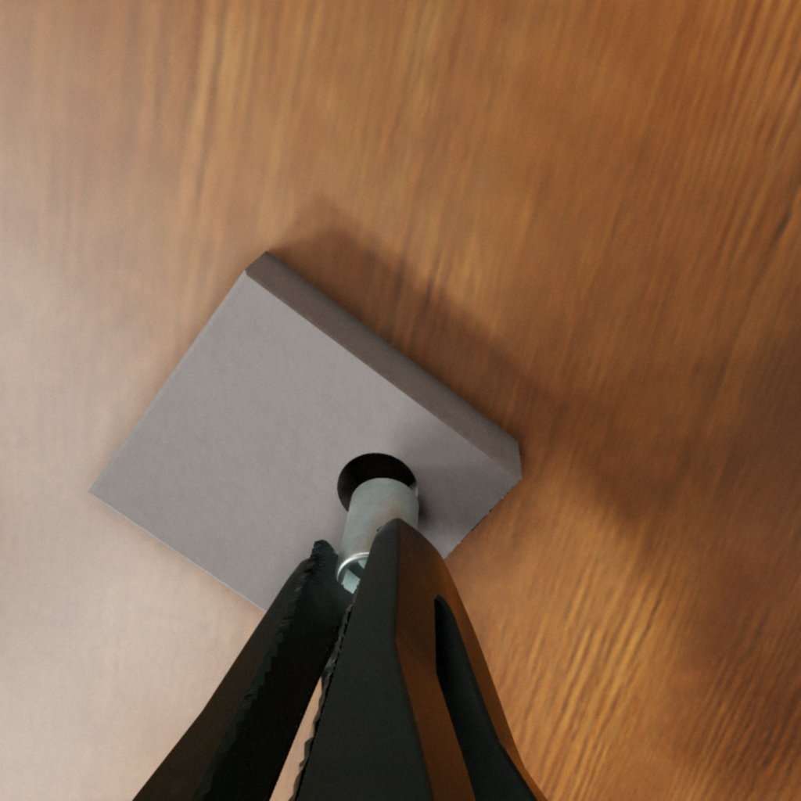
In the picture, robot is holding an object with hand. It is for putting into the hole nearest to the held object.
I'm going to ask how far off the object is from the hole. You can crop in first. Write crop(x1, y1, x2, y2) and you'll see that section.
crop(340, 400, 500, 560)
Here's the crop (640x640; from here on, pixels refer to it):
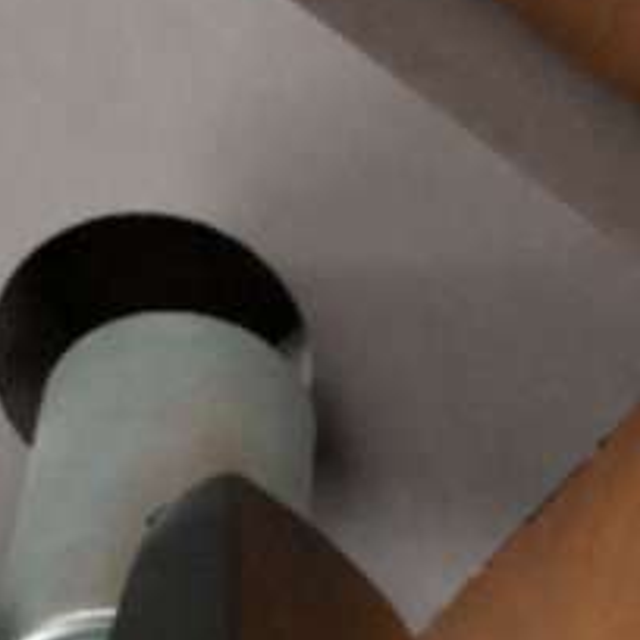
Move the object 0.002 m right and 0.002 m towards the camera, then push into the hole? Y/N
No. That move goes the wrong way. Swing the object's tail end 10 deg towards the camera, pivoting on its leading end. Shift the object 0.002 m left and 0.002 m towards the camera. Then slide it straight in.
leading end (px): (179, 415)
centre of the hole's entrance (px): (148, 359)
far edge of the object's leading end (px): (156, 518)
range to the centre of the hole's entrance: 15.4 cm
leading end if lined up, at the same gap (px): (144, 377)
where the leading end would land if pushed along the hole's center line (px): (183, 396)
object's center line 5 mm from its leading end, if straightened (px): (168, 469)
